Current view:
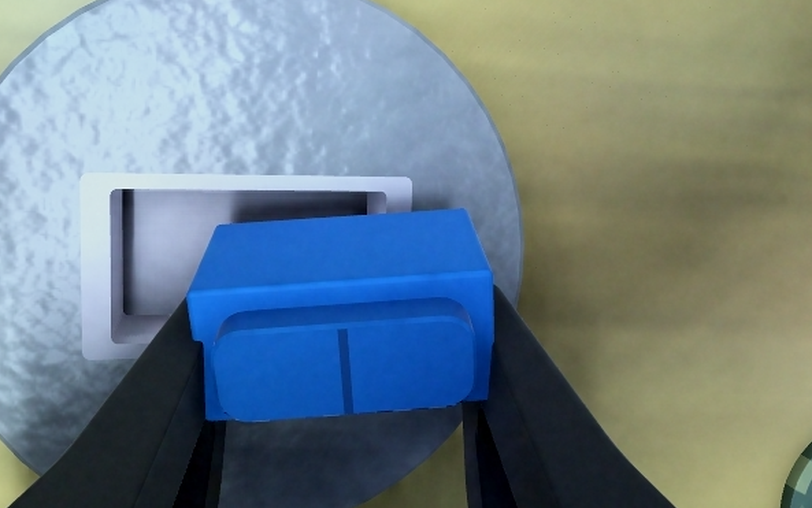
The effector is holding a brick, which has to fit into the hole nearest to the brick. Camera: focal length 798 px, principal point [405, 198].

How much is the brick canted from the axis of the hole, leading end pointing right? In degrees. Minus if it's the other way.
9
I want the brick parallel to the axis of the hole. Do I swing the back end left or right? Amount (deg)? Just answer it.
9° right
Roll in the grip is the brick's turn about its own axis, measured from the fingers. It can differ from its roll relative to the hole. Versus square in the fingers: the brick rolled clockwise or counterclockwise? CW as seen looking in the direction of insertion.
Counterclockwise
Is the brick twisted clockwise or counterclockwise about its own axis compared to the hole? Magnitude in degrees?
7° counterclockwise
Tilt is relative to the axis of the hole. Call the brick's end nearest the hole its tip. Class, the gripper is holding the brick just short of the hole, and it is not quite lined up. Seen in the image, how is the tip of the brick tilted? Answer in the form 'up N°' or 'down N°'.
up 12°
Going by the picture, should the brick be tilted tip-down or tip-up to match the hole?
tip-down
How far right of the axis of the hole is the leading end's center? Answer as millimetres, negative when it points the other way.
11.3
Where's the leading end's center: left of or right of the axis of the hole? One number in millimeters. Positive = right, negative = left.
11.3
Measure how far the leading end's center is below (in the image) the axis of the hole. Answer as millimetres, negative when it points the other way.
-0.6
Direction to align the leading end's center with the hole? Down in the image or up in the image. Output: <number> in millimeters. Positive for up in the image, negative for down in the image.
-0.6
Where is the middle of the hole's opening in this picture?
[252, 265]
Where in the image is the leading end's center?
[346, 272]
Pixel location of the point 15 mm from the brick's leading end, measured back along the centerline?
[346, 329]
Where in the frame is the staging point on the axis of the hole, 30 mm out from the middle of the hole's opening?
[267, 327]
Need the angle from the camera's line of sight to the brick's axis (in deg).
24
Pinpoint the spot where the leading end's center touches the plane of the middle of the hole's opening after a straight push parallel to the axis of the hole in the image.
[335, 257]
